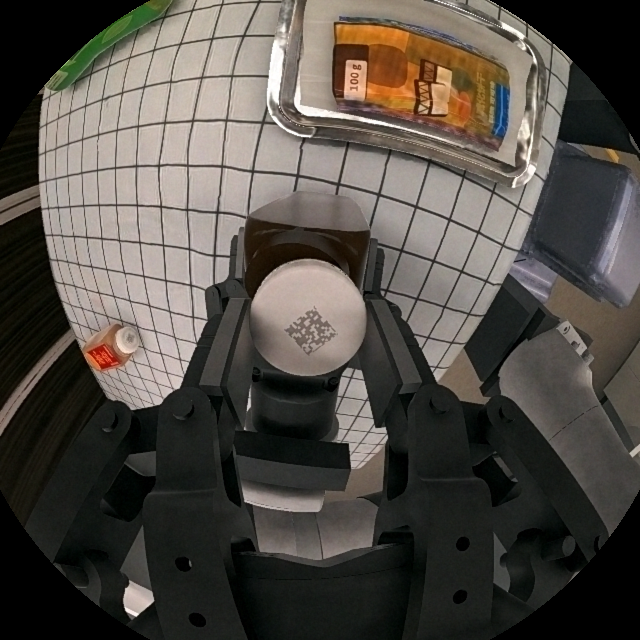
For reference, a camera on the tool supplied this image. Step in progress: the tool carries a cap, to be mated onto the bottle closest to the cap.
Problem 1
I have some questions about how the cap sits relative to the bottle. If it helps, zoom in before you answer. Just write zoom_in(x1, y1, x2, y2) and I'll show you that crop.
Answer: zoom_in(200, 240, 420, 460)
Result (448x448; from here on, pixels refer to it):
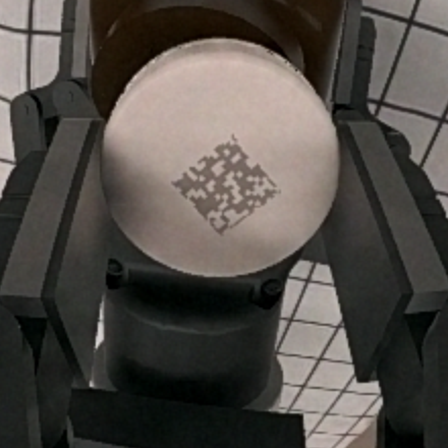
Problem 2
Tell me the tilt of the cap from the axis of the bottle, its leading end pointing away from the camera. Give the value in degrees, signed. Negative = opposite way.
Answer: +16
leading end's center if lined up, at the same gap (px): (185,147)
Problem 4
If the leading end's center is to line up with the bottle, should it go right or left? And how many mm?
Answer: 5.7 mm left
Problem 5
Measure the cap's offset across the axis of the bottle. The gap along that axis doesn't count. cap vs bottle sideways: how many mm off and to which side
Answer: 5.7 mm, right
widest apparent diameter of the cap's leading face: 217 px
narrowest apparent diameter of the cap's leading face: 205 px
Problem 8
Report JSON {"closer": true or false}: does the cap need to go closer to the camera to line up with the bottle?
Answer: {"closer": false}
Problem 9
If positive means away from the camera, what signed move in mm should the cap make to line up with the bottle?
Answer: +1.5 mm
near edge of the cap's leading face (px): (243,40)
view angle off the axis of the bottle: 32 deg
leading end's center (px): (218,148)
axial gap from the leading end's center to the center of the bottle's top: 7.1 mm
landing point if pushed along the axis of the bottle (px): (222,127)
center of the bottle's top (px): (191,126)
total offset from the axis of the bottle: 5.9 mm
